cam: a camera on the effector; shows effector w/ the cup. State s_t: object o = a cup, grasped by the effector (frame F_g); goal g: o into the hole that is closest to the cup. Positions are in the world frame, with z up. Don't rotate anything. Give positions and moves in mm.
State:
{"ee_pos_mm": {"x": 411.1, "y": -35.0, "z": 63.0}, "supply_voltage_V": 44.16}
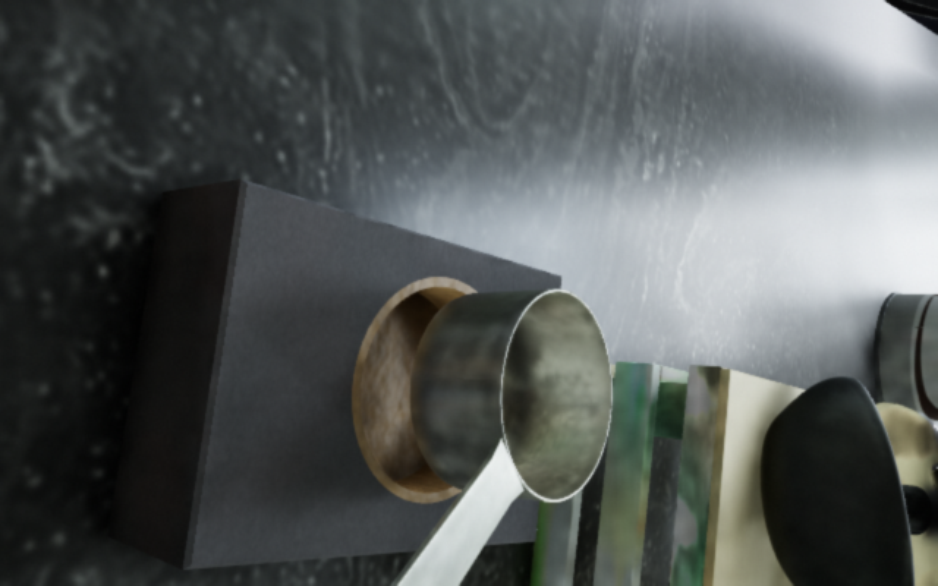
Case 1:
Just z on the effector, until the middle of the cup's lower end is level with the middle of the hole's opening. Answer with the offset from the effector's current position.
{"x": 0.0, "y": 0.0, "z": -7.6}
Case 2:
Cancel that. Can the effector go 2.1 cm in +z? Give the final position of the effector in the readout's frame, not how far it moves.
{"x": 411.1, "y": -35.0, "z": 84.0}
